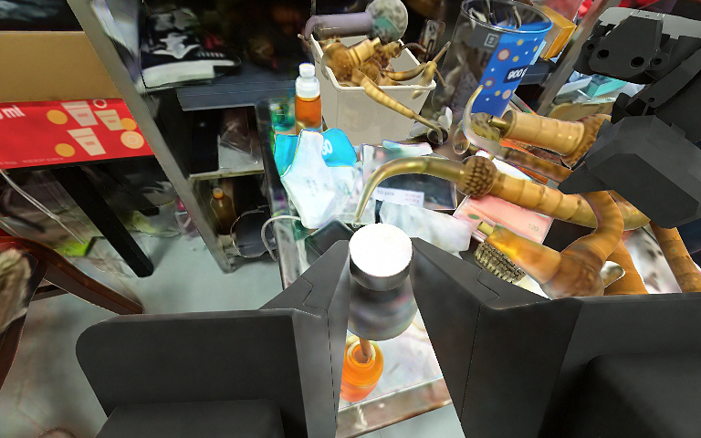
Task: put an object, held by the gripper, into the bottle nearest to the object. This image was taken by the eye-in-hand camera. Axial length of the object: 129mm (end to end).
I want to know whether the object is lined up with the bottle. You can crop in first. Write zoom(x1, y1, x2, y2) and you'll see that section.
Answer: zoom(300, 320, 400, 420)
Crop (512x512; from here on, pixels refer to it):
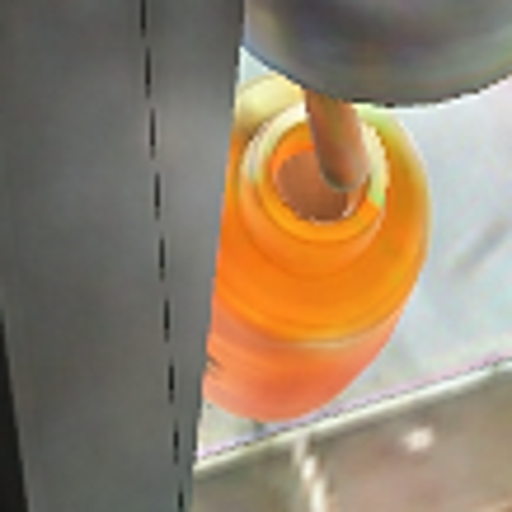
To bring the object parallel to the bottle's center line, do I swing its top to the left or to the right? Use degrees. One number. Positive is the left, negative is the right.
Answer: -6
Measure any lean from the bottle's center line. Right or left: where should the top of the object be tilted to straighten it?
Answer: right
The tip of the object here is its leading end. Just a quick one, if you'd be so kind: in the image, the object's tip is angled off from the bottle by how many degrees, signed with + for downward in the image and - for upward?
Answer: +2°
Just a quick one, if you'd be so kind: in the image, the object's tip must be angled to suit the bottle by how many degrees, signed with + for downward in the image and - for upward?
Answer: -2°
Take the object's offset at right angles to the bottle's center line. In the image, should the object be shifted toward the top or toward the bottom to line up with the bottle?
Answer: Toward the top
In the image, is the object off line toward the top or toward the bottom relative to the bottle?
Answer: Toward the bottom
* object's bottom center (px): (343, 166)
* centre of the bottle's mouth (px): (320, 169)
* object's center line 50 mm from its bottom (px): (355, 32)
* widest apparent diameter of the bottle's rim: 104 px
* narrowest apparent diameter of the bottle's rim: 94 px
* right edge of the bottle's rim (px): (369, 169)
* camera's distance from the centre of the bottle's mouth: 25.4 cm
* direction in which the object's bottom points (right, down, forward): [0.02, 0.63, 0.77]
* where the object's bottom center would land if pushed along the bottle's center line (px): (317, 217)
